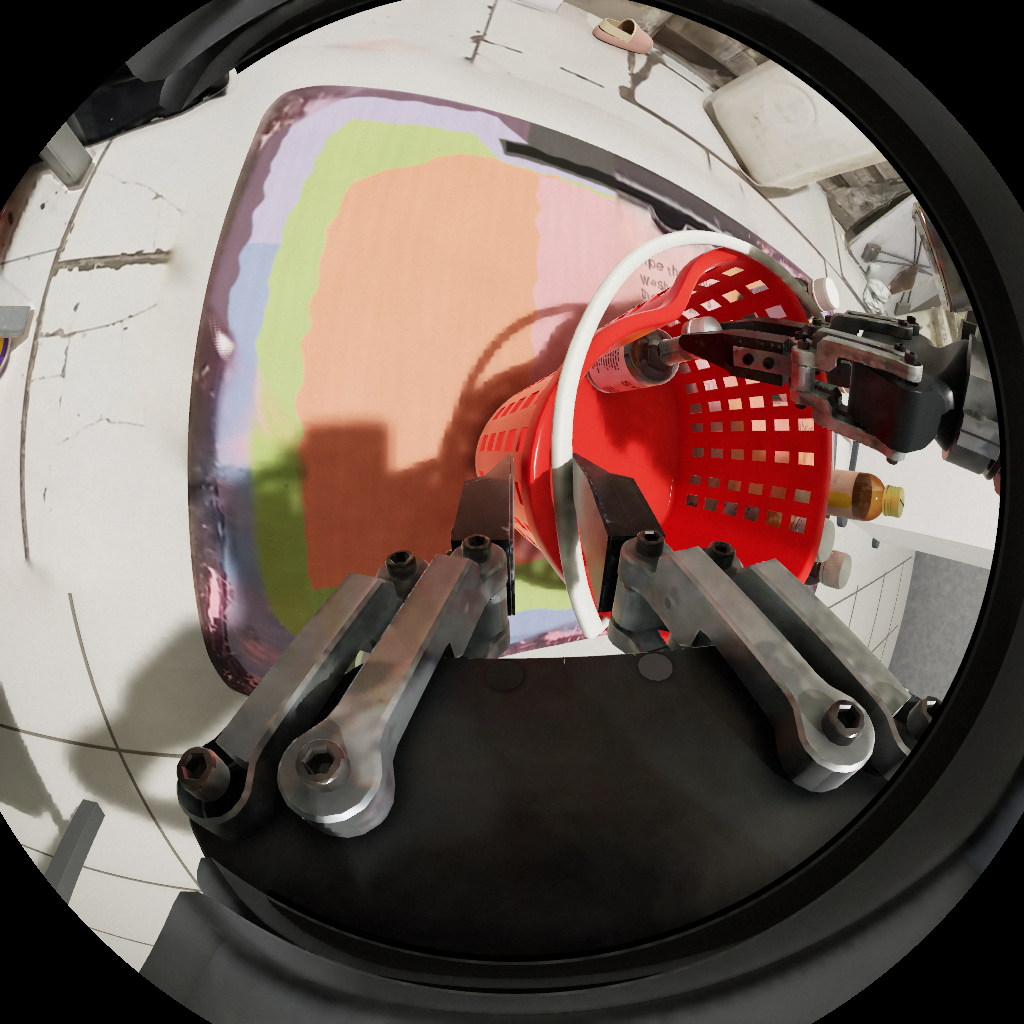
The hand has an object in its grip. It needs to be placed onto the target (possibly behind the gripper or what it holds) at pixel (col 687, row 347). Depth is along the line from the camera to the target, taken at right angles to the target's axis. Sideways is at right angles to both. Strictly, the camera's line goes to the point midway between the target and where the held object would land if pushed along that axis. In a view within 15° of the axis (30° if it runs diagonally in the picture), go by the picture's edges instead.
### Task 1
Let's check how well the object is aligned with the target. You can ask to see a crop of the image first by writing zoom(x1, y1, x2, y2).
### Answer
zoom(640, 280, 740, 380)
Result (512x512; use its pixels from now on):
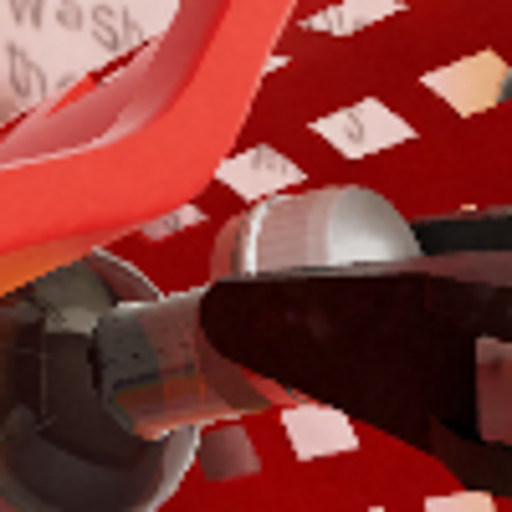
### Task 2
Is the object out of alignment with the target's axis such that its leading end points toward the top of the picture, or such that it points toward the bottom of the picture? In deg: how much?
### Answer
1° down
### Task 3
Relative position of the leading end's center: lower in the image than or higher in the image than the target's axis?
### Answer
Higher
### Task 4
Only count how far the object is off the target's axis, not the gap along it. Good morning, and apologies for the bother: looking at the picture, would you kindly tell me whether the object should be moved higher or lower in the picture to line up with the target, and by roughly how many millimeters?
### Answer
Lower, by 3.0 mm
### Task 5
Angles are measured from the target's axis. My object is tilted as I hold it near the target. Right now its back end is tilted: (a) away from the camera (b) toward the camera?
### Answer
a
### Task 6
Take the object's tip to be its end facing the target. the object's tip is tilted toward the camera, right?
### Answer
yes
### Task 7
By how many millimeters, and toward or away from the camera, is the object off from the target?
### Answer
3.4 mm away from the camera.
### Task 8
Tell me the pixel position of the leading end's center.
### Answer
(269, 311)
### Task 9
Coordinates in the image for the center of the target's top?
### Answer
(241, 346)
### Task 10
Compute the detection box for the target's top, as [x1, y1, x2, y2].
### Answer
[192, 281, 287, 412]
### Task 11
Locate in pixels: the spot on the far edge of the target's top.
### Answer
(283, 336)
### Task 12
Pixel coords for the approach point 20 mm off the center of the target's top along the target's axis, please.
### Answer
(381, 315)
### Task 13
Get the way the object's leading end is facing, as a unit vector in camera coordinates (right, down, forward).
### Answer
[-0.48, -0.07, 0.87]
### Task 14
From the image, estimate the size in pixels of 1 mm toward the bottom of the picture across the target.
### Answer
9.4
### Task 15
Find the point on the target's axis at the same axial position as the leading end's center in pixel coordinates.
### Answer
(257, 343)
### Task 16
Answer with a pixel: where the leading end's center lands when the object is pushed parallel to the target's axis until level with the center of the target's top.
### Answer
(253, 315)
